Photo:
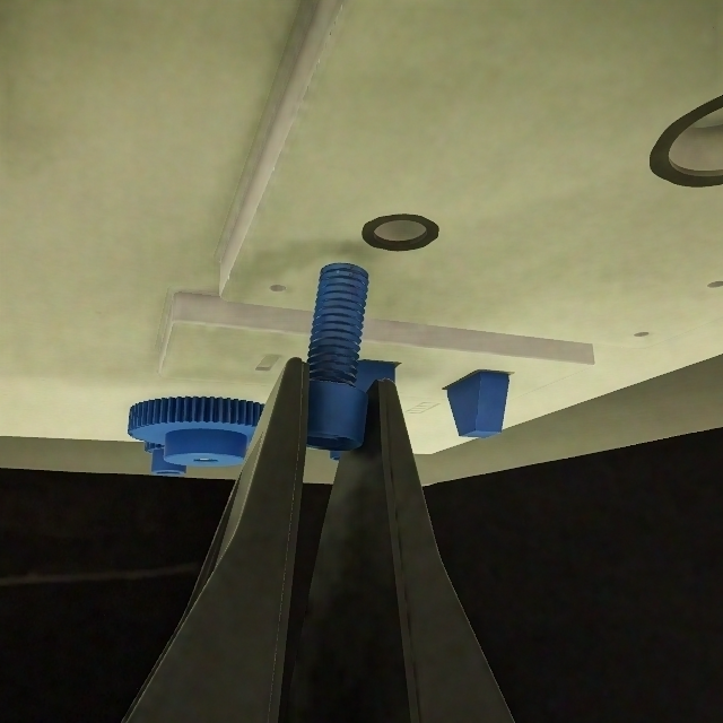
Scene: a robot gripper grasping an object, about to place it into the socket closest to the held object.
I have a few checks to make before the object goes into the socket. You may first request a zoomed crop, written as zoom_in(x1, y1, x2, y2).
zoom_in(230, 150, 560, 480)
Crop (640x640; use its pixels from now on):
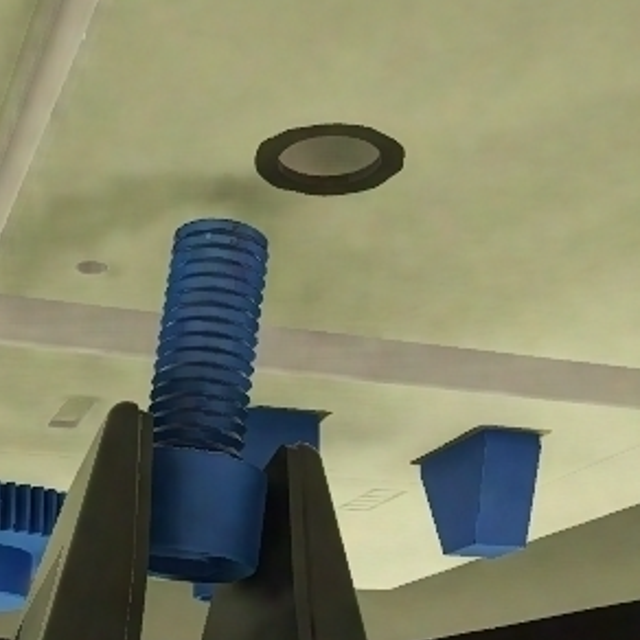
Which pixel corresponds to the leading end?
(222, 240)
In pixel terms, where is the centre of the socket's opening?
(329, 161)
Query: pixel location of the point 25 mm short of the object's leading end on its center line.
(185, 524)
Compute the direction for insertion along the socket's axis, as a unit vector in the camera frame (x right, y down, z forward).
[-0.02, -0.96, 0.29]
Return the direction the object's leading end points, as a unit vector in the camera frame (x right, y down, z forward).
[0.11, -0.94, 0.31]
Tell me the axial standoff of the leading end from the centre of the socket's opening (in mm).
6.1 mm
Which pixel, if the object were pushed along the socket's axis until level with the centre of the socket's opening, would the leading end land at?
(221, 175)
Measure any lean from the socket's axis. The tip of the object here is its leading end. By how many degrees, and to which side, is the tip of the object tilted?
7° to the right
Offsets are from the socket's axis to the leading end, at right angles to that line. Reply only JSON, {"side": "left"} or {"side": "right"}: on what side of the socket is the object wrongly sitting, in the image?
{"side": "left"}
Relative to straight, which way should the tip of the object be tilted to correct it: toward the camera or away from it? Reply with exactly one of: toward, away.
toward
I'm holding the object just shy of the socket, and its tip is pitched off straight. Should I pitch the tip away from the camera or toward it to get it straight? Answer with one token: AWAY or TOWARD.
TOWARD
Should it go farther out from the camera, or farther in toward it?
Farther in toward the camera, 2.0 mm.
